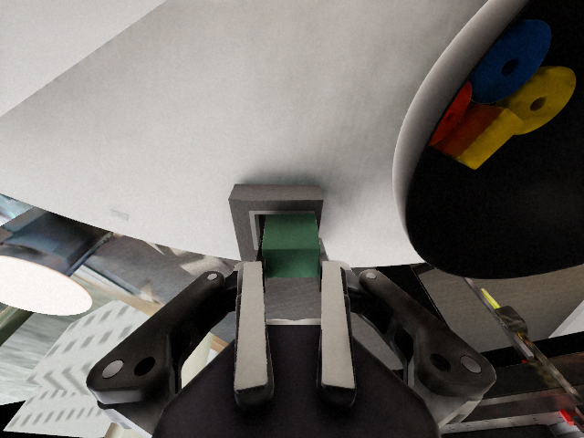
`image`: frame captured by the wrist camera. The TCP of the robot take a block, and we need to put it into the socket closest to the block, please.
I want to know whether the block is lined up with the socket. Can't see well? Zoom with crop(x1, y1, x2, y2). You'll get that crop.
crop(220, 130, 380, 290)
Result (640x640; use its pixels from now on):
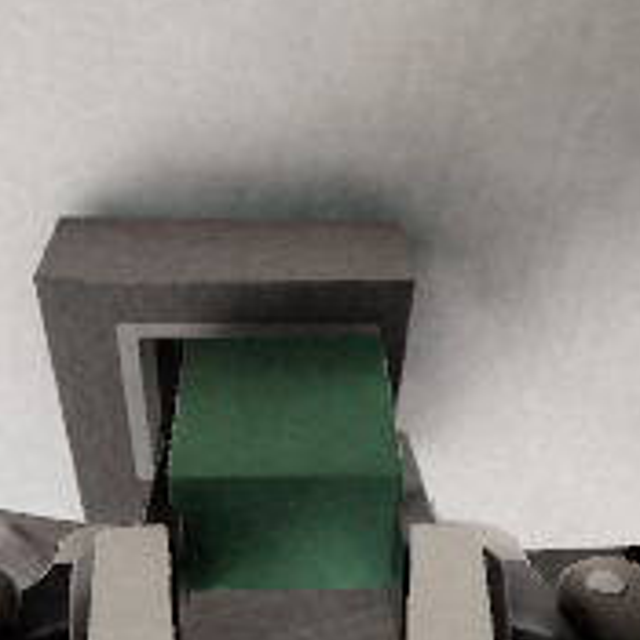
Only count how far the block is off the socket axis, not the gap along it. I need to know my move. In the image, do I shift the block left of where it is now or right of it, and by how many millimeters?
Left of it, 7 mm
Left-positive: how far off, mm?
-7 mm
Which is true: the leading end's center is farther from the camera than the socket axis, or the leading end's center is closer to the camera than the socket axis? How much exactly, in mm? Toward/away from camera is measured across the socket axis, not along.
Closer, 5 mm
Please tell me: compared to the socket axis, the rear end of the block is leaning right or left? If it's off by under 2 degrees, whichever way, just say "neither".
neither
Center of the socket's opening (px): [249, 408]
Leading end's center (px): [283, 393]
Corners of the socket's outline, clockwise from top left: [136, 336], [360, 338], [347, 470], [153, 469]
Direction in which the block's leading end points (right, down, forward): [-0.02, -0.64, 0.77]
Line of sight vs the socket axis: 42 degrees
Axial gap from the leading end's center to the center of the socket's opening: 1 mm
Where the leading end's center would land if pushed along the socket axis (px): [283, 391]
